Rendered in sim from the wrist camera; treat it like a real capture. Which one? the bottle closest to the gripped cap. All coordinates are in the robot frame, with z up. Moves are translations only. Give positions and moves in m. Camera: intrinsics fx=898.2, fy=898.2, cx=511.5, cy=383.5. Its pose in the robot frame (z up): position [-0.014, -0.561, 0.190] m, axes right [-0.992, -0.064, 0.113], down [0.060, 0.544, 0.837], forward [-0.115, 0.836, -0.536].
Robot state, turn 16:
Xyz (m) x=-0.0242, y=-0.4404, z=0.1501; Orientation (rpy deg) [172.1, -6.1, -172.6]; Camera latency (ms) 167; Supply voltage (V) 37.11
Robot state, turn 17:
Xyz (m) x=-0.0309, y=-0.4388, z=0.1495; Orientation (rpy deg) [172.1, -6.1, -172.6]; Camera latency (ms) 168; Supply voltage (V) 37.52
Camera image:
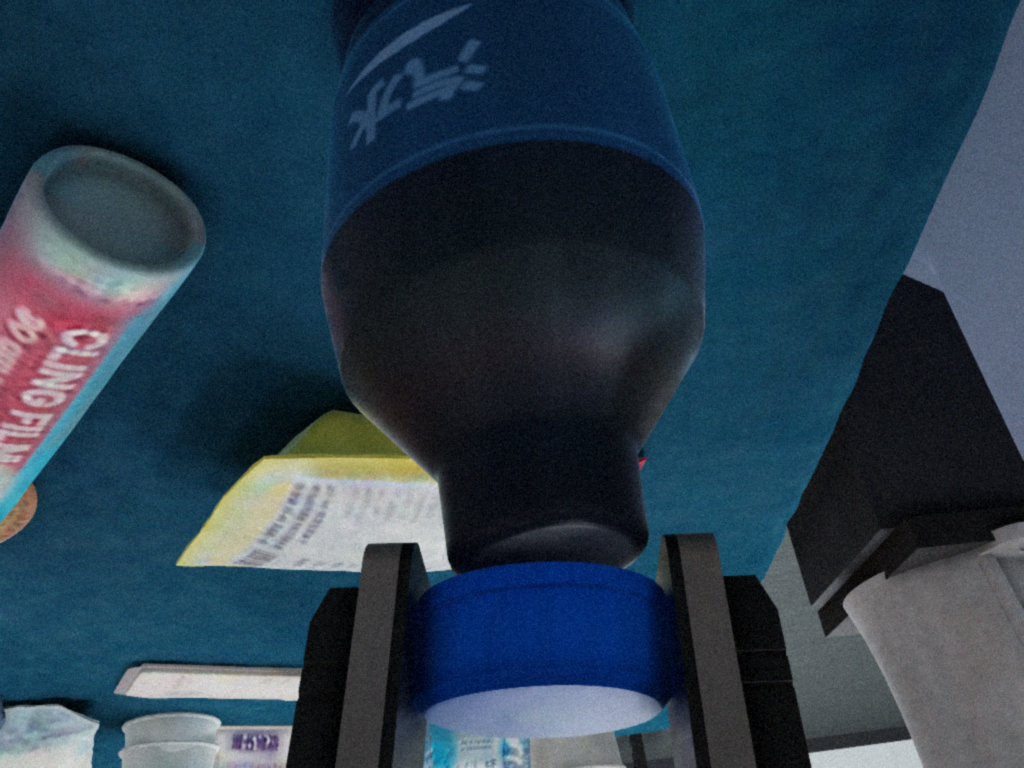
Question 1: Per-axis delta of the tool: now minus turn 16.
x=-0.0067, y=0.0016, z=-0.0006

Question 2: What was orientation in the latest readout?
[172.1, -6.1, -172.6]

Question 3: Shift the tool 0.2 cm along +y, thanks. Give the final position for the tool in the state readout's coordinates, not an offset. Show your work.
Now at x=-0.0309, y=-0.4388, z=0.1495
Move by x=0.0000, y=0.0020, z=0.0000
x: -0.0309 + 0.0000 = -0.0309
y: -0.4388 + 0.0020 = -0.4368
z: 0.1495 + 0.0000 = 0.1495
So: x=-0.0309, y=-0.4368, z=0.1495

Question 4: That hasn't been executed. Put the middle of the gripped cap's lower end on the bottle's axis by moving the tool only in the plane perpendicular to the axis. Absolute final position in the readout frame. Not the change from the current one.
x=-0.0322, y=-0.4450, z=0.1495
